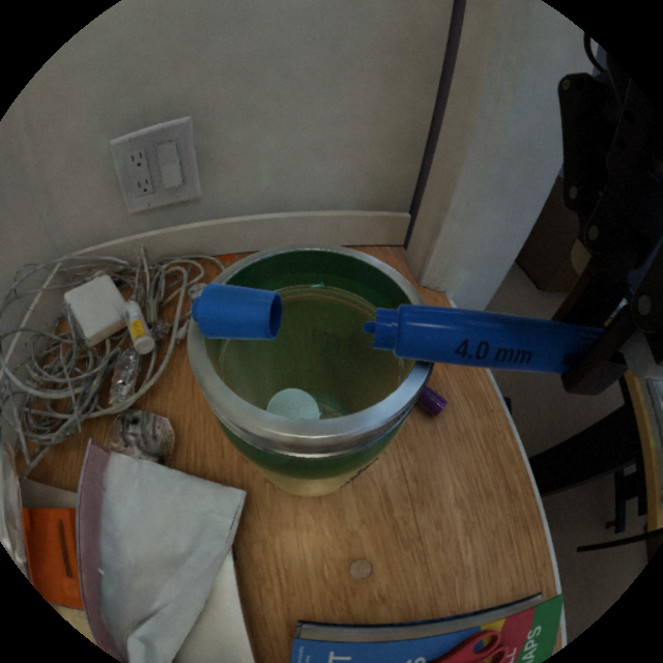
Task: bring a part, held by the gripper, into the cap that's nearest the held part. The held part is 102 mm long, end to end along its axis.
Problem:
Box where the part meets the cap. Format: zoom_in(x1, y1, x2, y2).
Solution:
zoom_in(260, 150, 550, 440)
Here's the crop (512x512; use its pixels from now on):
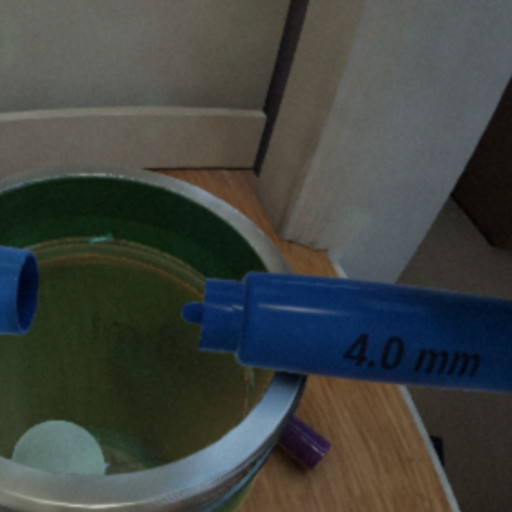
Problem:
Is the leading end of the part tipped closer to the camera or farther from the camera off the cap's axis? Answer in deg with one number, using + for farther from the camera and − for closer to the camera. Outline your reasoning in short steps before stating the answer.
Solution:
Leading end at (181, 311)
50 mm back along its center line: (446, 339)
If it were straight, that would be at (434, 337)
The difference has a component of 12.9 px closer to the camera
At about 2.8 px/mm, that's 12.9 / 2.8 = 4.6 mm
Its tail end leans asin(4.6 / 50) = 5° that way, so its leading end points farther from the camera
Final answer: +5
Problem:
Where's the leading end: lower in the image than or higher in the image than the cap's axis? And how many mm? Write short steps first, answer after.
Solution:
Leading end at (181, 311), cap at (28, 292)
Gap along the axis ≈ 26.0 mm
Pushed straight in, it lands at (32, 297)
Its miss has a component of 4.2 px down in the image
Scale that way ≈ 5.8 px/mm
Offset = 4.2 / 5.8 = 0.7 mm
Final answer: 0.7 mm lower
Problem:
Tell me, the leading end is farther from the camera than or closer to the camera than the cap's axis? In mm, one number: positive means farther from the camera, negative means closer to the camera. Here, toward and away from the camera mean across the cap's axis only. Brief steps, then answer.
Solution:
Leading end at (181, 311), cap at (28, 292)
Gap along the axis ≈ 26.0 mm
Pushed straight in, it lands at (32, 297)
Its miss has a component of 5.2 px farther from the camera
Scale that way ≈ 1.51 px/mm
Offset = 5.2 / 1.51 = 3.4 mm
Final answer: +3.4
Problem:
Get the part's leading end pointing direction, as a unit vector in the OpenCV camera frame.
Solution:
[-0.98, -0.10, 0.15]
